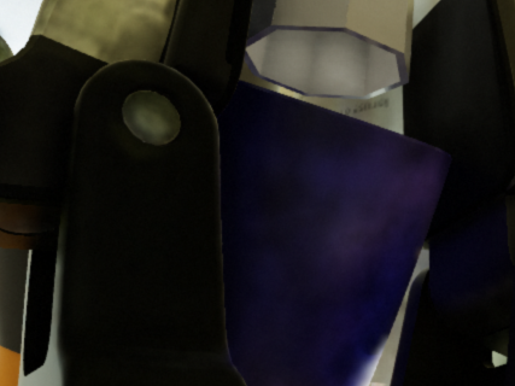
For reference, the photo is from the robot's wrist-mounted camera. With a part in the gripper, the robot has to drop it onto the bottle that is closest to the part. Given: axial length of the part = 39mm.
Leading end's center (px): (319, 116)
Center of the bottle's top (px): (323, 66)
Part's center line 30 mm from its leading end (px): (243, 327)
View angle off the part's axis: 87 deg
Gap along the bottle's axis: 7.3 mm
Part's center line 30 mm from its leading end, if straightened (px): (287, 347)
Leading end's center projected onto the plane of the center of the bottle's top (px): (326, 65)
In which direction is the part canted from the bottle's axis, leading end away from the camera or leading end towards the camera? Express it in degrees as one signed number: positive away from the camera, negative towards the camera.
-17
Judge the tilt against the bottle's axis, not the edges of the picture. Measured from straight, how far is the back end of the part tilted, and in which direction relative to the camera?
17°, away from the camera
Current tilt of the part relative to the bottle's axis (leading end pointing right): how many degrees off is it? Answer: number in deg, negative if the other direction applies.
+11
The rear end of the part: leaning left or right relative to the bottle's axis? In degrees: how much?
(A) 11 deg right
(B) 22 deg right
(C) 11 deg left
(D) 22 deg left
C
